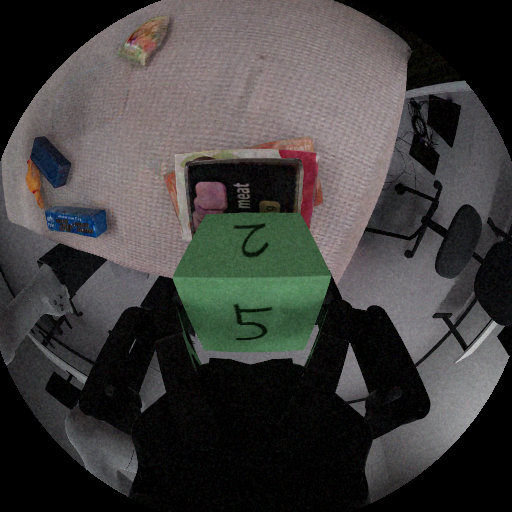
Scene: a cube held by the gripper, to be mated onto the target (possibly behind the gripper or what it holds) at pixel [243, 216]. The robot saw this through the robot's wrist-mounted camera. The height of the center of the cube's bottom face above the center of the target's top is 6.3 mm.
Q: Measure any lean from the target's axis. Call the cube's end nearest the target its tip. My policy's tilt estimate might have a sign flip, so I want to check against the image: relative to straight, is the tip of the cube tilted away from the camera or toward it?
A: The tip is tilted toward the camera.

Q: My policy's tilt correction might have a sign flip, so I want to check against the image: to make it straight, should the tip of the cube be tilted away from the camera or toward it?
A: The tip should be tilted away from the camera.

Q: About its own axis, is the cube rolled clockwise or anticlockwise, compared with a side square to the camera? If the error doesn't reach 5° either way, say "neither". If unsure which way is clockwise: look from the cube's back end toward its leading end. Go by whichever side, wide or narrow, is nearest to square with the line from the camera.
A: neither

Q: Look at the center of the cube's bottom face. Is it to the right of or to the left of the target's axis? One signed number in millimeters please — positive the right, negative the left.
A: +12

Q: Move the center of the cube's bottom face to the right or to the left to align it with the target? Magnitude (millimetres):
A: left, 12 mm

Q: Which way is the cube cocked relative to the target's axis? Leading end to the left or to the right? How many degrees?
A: left, 1°

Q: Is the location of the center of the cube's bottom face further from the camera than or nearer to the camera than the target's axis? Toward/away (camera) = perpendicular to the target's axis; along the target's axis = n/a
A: further

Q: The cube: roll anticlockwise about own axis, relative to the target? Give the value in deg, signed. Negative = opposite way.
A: +1

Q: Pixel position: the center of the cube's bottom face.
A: (253, 252)

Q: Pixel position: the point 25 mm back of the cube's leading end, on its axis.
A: (253, 272)

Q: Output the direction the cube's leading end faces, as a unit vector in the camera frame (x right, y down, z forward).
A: [0.00, -0.58, 0.82]

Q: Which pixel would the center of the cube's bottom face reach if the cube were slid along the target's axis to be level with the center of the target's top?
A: (253, 248)

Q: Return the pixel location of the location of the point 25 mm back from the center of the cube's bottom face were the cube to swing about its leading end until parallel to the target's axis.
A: (253, 269)

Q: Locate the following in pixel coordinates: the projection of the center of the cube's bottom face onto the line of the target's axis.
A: (242, 219)
